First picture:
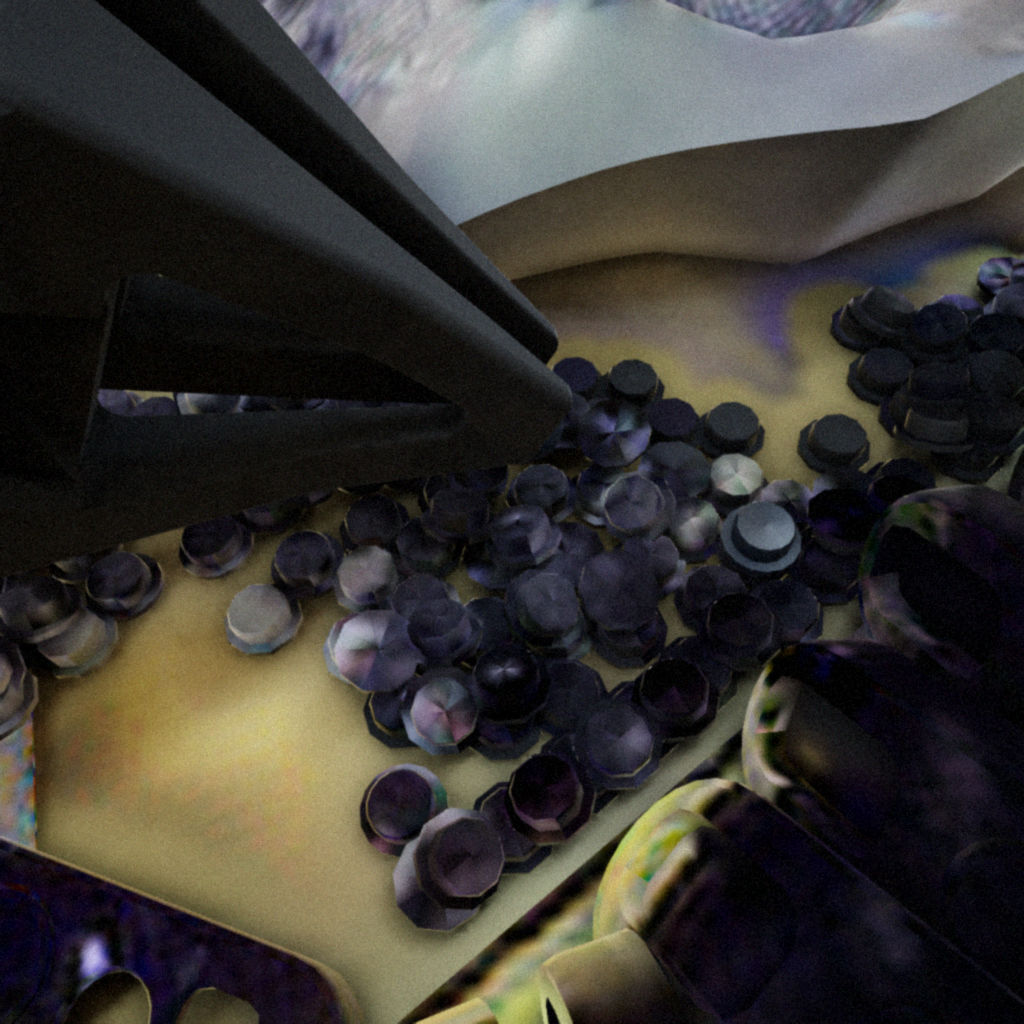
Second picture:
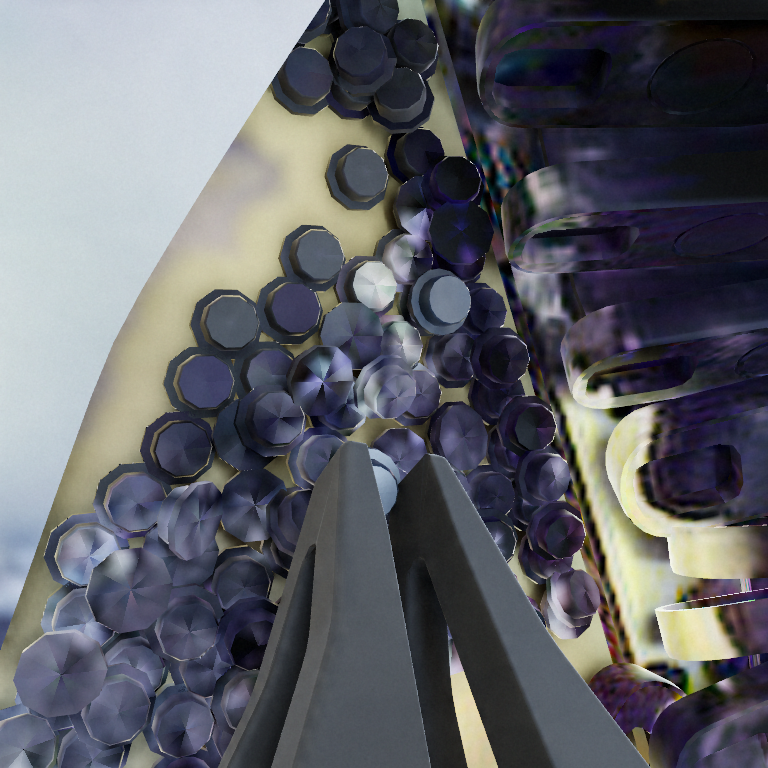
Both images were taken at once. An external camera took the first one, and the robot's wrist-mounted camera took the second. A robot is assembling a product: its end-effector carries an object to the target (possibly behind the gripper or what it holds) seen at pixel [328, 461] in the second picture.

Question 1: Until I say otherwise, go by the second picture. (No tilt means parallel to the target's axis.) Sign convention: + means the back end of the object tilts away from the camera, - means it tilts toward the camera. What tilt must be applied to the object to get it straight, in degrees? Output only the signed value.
+4
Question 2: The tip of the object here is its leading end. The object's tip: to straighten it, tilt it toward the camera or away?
Toward, by 4°.
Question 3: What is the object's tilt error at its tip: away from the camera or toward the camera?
The tip is off by 4° away from the camera.
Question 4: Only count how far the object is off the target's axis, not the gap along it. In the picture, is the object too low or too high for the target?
It's too low in the picture.
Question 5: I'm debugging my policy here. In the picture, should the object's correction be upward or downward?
Upward
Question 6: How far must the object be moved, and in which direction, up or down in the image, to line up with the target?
3 mm up
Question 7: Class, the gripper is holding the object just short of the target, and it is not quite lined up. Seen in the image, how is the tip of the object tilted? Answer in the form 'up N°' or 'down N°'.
up 11°
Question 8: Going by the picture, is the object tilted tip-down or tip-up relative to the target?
tip-up
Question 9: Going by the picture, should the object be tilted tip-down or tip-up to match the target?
tip-down
